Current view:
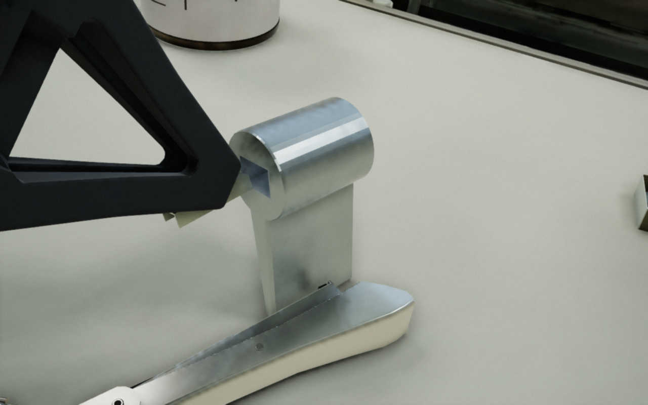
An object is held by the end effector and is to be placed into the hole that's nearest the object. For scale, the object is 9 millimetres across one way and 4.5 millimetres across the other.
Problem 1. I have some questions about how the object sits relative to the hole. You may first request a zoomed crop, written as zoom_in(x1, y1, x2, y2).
zoom_in(150, 120, 310, 280)
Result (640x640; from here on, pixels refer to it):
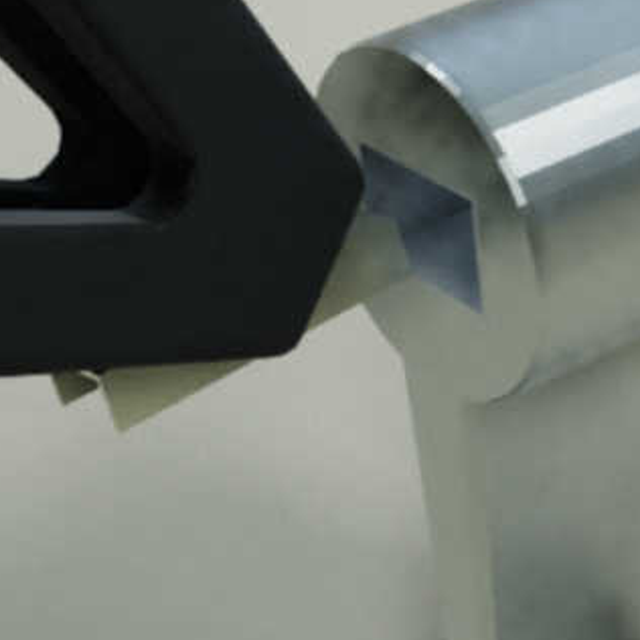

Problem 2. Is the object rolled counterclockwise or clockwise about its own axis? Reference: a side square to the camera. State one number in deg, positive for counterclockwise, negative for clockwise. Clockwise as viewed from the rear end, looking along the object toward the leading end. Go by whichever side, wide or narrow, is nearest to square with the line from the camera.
-23.4

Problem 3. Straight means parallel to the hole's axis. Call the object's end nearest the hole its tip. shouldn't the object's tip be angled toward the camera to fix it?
no

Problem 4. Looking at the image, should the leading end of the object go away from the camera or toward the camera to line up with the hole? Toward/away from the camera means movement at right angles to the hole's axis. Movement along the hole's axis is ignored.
Toward

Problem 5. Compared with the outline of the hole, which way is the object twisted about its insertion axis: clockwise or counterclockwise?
It's twisted counterclockwise.

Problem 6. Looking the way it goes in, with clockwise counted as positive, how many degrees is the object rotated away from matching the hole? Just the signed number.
-10.7
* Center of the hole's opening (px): [420, 226]
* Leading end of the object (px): [370, 237]
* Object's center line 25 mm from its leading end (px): [79, 390]
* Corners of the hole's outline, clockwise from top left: [359, 142], [471, 201], [482, 313], [372, 250]
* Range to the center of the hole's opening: 18.2 cm
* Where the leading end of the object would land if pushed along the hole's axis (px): [389, 228]
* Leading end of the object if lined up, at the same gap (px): [400, 235]
